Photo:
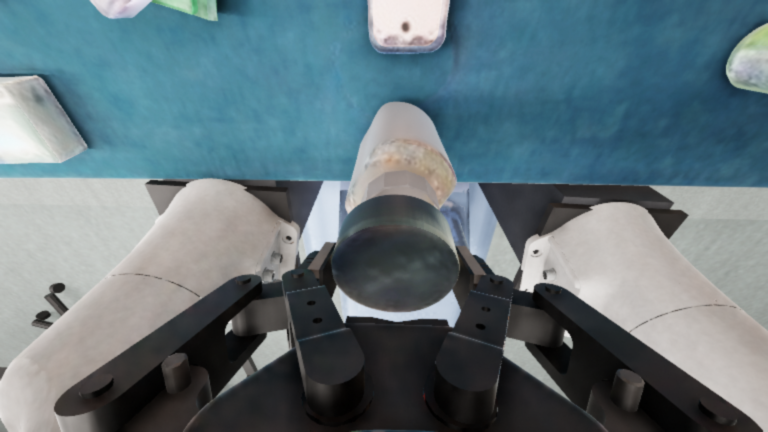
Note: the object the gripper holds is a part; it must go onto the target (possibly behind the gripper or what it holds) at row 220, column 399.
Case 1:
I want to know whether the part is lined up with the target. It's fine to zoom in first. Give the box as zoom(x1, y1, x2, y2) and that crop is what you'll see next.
zoom(250, 120, 470, 340)
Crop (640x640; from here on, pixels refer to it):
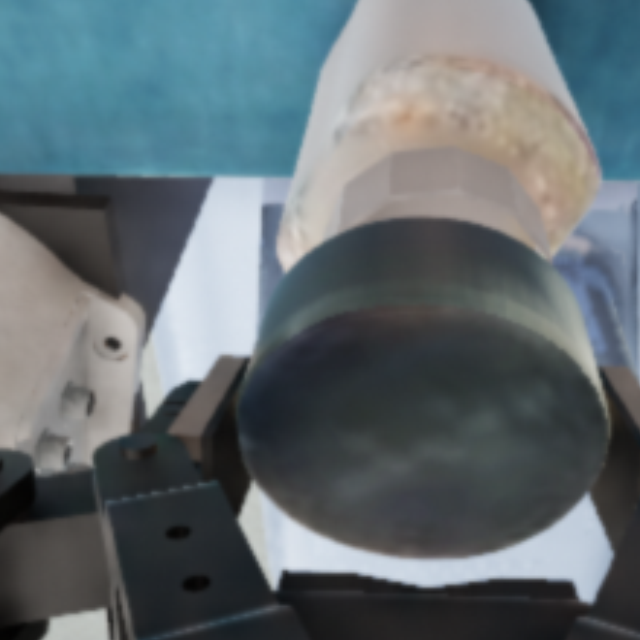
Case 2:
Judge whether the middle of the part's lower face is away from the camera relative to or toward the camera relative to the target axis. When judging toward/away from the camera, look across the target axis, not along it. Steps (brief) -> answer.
Leading end at (422, 353), target at (436, 292)
Gap along the axis ≈ 35.5 mm
Pushed straight on, it lands at (420, 250)
Its miss has a component of 42.6 px toward the camera
Scale that way ≈ 3.61 px/mm
Offset = 42.6 / 3.61 = 11.8 mm
Answer: toward
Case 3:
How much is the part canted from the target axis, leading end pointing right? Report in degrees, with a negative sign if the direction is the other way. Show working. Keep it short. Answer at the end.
Leading end at (422, 353)
20 mm back along its center line: (421, 431)
If it were straight, that would be at (424, 430)
The difference has a component of 2.5 px left
At about 5.94 px/mm, that's 2.5 / 5.94 = 0.4 mm
Its rear end leans asin(0.4 / 20) = 1° that way, so its leading end points right
Answer: 1
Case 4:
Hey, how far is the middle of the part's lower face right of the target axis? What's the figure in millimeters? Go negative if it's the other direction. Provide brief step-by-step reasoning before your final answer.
Leading end at (422, 353), target at (436, 292)
Gap along the axis ≈ 35.5 mm
Pushed straight on, it lands at (420, 250)
Its miss has a component of 14.3 px left
Scale that way ≈ 4.4 px/mm
Offset = 14.3 / 4.4 = 3.2 mm
Answer: -3.2
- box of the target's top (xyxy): [319, 189, 553, 379]
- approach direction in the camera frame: [0.02, -0.58, 0.82]
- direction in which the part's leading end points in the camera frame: [0.04, -0.58, 0.81]
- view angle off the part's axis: 41°
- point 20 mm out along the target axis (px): (438, 348)
